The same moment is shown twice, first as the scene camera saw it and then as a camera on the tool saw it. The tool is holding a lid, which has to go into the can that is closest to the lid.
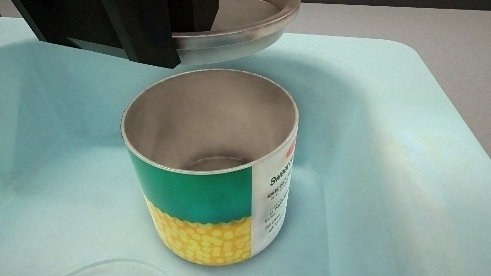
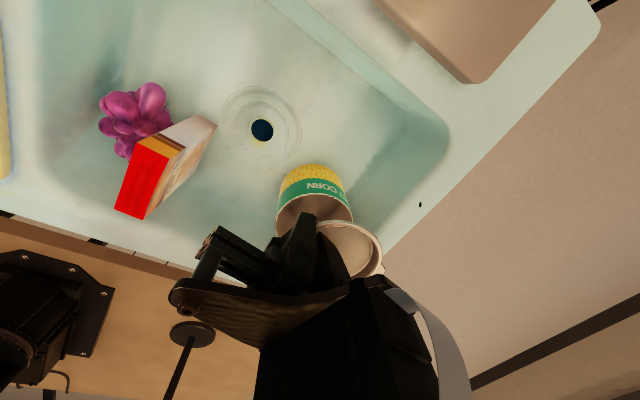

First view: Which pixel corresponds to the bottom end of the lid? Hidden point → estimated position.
[199, 24]

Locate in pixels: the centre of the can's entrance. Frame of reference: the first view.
[211, 109]

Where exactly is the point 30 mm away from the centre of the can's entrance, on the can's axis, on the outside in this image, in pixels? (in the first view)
[202, 20]

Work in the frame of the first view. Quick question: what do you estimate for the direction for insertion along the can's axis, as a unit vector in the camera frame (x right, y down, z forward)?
[0.00, 0.76, 0.65]

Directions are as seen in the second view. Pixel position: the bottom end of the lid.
[332, 252]

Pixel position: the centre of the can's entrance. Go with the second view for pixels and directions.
[314, 227]

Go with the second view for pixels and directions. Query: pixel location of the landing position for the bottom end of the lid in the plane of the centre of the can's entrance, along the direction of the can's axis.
[328, 228]

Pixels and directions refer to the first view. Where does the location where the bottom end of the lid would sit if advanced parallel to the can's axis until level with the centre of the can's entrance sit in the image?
[206, 92]

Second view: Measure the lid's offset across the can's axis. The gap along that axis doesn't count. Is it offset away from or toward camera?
Away

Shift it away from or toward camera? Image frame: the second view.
Toward

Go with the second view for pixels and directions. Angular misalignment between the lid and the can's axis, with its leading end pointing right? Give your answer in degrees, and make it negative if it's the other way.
+1

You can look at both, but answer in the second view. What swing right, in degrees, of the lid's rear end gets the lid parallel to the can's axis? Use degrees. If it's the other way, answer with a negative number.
+1

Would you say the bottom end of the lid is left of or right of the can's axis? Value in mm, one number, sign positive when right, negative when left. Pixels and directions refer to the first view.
-1.0

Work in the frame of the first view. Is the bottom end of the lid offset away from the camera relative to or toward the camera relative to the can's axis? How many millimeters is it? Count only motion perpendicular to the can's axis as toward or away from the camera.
Away, 11.2 mm

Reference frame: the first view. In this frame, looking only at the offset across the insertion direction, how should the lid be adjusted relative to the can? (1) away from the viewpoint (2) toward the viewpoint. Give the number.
2
